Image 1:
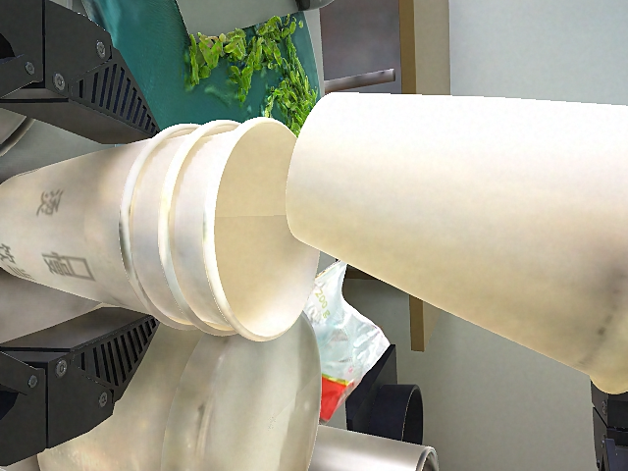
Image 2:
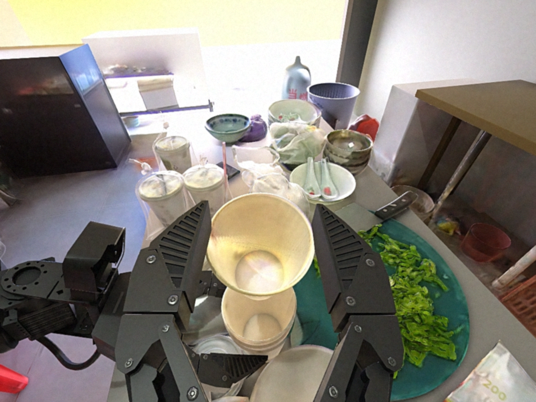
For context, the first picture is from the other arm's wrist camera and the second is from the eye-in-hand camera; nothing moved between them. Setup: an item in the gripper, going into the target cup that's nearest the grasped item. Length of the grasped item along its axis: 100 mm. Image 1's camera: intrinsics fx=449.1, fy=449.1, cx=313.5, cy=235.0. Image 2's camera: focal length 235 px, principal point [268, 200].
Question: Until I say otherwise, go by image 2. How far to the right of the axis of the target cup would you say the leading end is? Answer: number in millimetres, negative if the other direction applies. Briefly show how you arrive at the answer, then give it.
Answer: Leading end at [259, 274], target cup at [258, 301]
Gap along the axis ≈ 16.8 mm
Pushed straight in, it lands at [259, 282]
Its miss has a component of 2.5 px right
Scale that way ≈ 0.92 px/mm
Offset = 2.5 / 0.92 = 2.7 mm
Final answer: 2.7
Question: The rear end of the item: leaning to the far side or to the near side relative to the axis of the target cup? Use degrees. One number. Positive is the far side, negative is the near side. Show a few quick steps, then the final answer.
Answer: Leading end at [259, 274]
50 mm back along its center line: [259, 259]
If it were straight, that would be at [257, 246]
The difference has a component of 12.4 px to the near side
At about 0.9 px/mm, that's 12.4 / 0.9 = 13.8 mm
Its rear end leans asin(13.8 / 50) = 16° that way, so its leading end points to the far side
Final answer: -16
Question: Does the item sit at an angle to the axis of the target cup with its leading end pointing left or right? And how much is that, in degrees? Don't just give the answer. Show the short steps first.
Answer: Leading end at [259, 274]
50 mm back along its center line: [259, 259]
If it were straight, that would be at [257, 246]
The difference has a component of 1.4 px right
At about 1.09 px/mm, that's 1.4 / 1.09 = 1.3 mm
Its rear end leans asin(1.3 / 50) = 1° that way, so its leading end points left
Final answer: left, 1°
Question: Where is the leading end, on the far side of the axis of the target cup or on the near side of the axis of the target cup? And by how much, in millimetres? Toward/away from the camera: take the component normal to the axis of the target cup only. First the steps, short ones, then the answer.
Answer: Image 2: leading end at [259, 274], target cup at [258, 301]
Image 1: leading end at [321, 169], target cup at [277, 229]
Let g be the gap along the axis, d the offset away from image 2's camera, and s the offset to the right in image 2
s ≈ 2.7 mm
In image 2 it looks 26.2 mm out along the axis: 0.42 g + 0.91 d - 0.01 s = 26.2
In image 1 it looks 15.3 mm out along the axis: 0.88 g - 0.04 d + 0.48 s = 15.3
Solving: g = 16.9 mm, d = 21.0 mm
Final answer: far side, 21.0 mm
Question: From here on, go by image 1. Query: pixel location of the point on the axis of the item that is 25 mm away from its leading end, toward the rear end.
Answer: [389, 186]
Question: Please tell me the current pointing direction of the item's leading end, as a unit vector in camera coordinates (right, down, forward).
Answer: [-0.90, -0.28, 0.35]
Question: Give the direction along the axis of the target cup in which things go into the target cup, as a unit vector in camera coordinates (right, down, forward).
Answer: [-0.91, -0.01, 0.41]
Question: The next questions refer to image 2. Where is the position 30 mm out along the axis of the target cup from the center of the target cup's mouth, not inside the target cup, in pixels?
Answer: [257, 287]
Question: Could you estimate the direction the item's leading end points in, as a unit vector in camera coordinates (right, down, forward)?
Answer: [-0.04, 0.53, 0.85]
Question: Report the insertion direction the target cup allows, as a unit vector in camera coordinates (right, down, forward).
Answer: [0.02, 0.74, 0.67]
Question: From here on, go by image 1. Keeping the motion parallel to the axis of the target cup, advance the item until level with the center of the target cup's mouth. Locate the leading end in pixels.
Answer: [278, 171]
